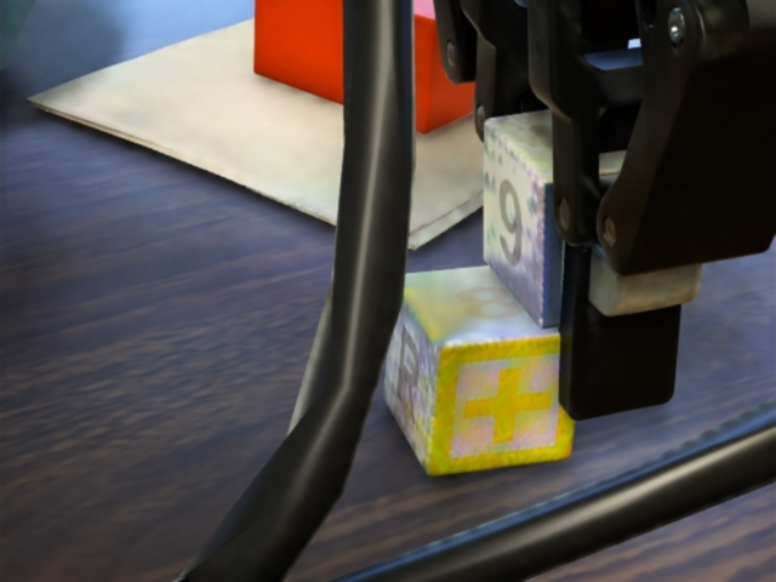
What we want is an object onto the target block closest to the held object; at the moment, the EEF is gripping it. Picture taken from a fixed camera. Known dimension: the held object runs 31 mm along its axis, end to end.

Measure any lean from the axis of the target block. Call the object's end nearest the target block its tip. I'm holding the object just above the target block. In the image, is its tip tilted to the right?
Yes

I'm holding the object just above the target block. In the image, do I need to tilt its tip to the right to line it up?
No

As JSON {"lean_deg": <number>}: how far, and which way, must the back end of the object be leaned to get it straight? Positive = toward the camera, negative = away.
{"lean_deg": -1.9}

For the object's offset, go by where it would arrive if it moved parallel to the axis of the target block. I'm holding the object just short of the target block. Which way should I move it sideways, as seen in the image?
Left.

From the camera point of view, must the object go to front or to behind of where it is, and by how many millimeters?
To front, 8.2 mm
